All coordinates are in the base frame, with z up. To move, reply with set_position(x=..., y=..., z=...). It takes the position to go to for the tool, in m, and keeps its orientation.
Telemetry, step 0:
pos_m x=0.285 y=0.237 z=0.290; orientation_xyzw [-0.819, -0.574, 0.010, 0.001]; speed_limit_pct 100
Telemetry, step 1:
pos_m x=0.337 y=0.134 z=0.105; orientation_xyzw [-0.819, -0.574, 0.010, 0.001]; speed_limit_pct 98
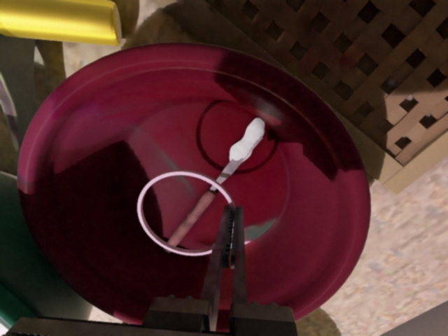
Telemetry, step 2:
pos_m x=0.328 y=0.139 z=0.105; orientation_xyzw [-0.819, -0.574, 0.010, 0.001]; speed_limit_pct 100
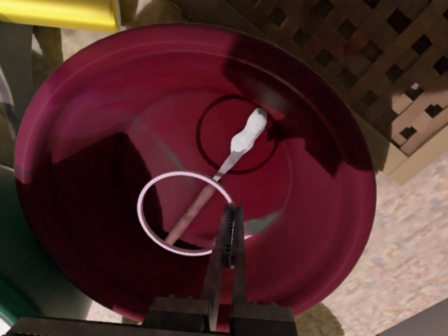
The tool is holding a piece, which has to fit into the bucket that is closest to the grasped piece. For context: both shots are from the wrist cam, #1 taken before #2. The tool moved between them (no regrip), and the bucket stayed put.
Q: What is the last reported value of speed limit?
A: 100%
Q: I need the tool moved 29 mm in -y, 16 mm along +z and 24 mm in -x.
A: set_position(x=0.304, y=0.110, z=0.121)
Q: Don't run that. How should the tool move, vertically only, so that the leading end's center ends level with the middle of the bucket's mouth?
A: set_position(x=0.328, y=0.139, z=0.101)
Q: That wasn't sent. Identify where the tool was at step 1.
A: x=0.337 y=0.134 z=0.105
